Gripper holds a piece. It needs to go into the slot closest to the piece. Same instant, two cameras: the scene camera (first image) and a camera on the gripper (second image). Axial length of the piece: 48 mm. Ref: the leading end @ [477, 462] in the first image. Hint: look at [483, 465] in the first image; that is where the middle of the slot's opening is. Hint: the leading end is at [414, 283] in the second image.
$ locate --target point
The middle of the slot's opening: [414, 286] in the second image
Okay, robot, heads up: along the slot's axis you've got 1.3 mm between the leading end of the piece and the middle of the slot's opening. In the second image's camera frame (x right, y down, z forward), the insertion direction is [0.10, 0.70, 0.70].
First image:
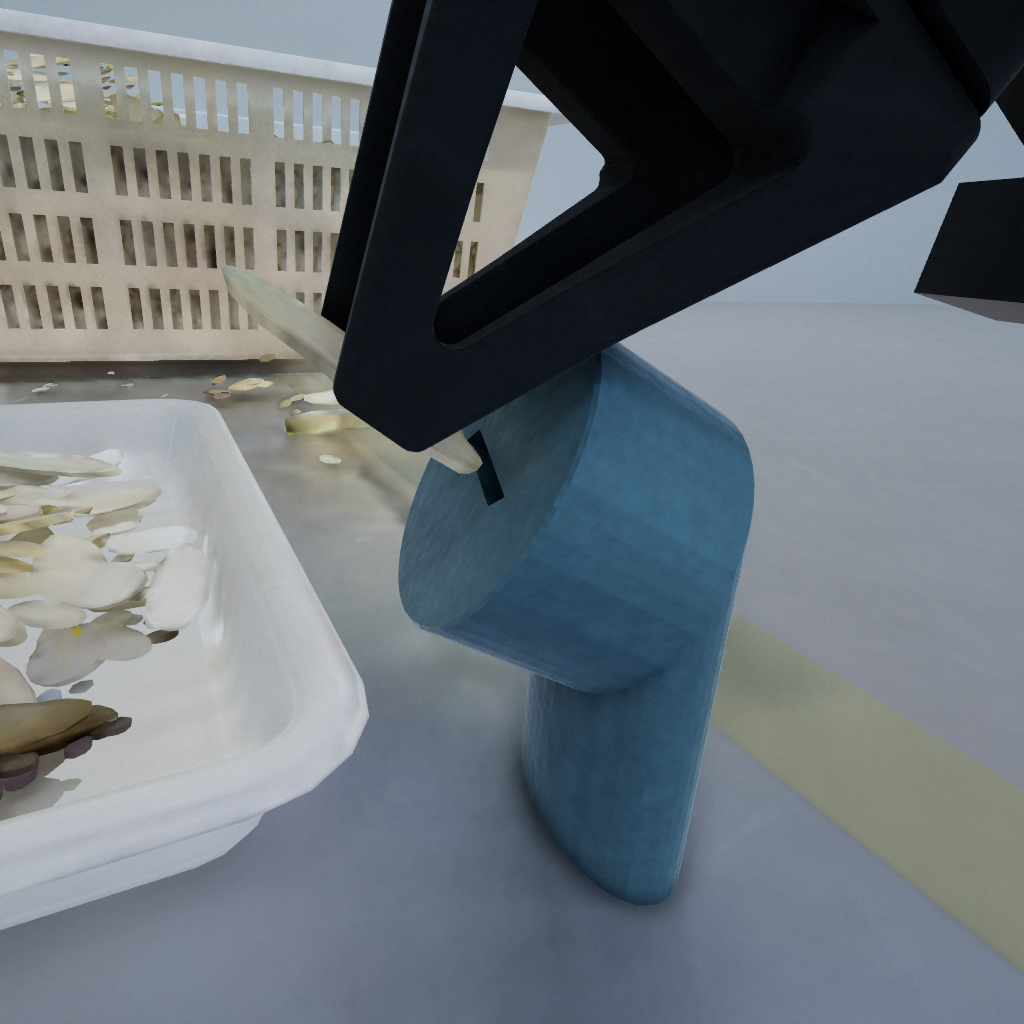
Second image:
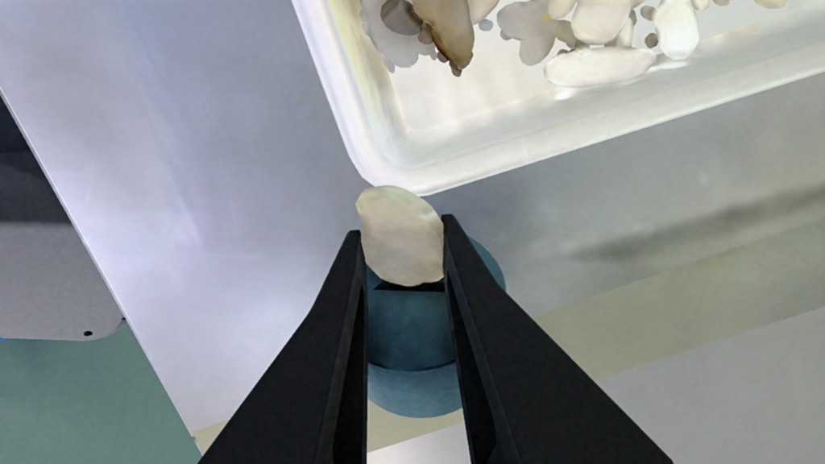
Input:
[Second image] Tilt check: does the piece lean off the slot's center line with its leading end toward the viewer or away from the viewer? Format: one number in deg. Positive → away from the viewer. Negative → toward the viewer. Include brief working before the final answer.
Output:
If it were straight, the piece would be seen about 38° from end-on
It's seen about 30° from end-on
Its back end leans 38 - 30 = 8° toward the viewer, so its leading end points away from the viewer
So: 8
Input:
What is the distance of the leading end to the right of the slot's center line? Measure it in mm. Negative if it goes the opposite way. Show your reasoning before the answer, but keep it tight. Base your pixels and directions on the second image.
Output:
Leading end at [414, 283], slot at [414, 286]
Gap along the axis ≈ 1.3 mm
Pushed straight in, it lands at [414, 286]
Its miss has a component of 0.0 px to the right
Scale that way ≈ 3.08 px/mm
Offset = 0.0 / 3.08 = 0.0 mm
So: 0.0
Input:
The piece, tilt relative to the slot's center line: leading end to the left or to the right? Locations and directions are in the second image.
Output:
right
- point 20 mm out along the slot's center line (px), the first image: [379, 410]
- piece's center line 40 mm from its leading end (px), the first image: [272, 308]
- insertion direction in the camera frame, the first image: [0.81, 0.41, 0.43]
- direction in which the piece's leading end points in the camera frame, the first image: [0.70, 0.51, 0.51]
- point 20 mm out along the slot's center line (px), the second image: [408, 244]
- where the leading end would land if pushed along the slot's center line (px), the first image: [483, 465]
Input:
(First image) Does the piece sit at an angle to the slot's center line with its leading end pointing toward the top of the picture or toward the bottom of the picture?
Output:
down
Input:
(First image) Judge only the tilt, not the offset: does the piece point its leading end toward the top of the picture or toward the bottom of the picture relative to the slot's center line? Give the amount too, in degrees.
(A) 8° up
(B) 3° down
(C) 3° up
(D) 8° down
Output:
D
